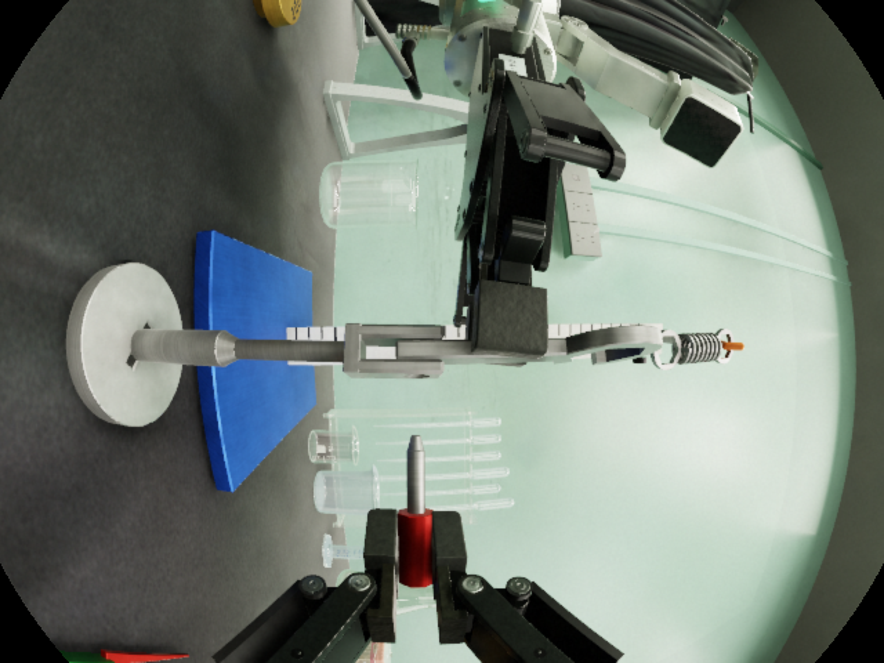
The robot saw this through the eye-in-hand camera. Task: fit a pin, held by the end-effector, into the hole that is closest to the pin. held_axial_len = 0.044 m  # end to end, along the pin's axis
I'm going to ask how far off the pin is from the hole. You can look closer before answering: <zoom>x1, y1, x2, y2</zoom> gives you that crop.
<zoom>290, 290, 530, 530</zoom>
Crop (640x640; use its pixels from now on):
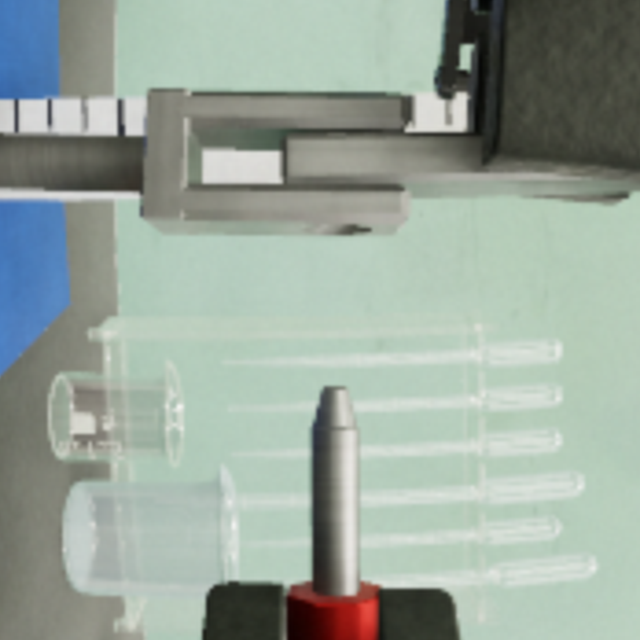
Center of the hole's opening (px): (337, 228)
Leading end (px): (335, 386)
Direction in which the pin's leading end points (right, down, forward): [0.00, -0.97, 0.25]
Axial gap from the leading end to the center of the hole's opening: 15.9 mm
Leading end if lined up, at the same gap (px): (337, 387)
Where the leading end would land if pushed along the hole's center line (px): (334, 233)
